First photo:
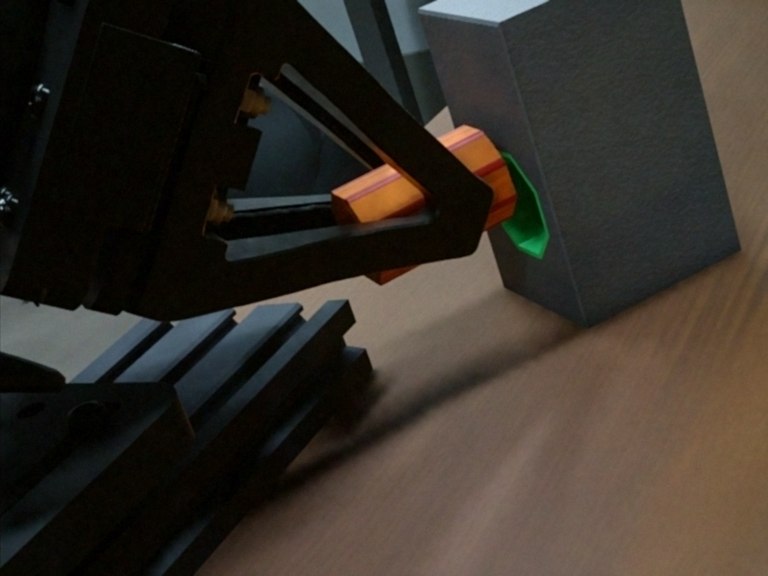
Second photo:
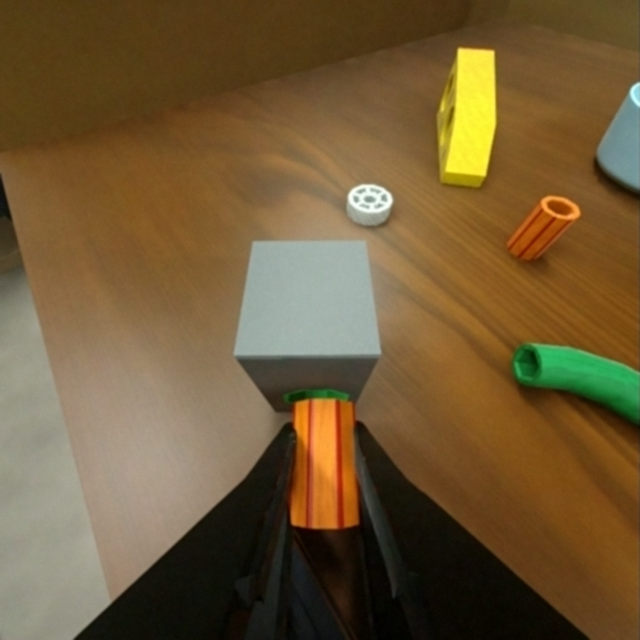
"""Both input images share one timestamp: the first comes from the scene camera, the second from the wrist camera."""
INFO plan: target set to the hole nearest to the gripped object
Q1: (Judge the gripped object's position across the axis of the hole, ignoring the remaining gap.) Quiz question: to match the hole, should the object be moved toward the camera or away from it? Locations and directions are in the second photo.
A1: Away from it
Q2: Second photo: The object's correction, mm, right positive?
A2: -3.1 mm
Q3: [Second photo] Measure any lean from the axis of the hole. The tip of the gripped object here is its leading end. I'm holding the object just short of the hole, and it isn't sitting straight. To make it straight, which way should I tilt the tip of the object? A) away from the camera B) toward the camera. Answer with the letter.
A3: A
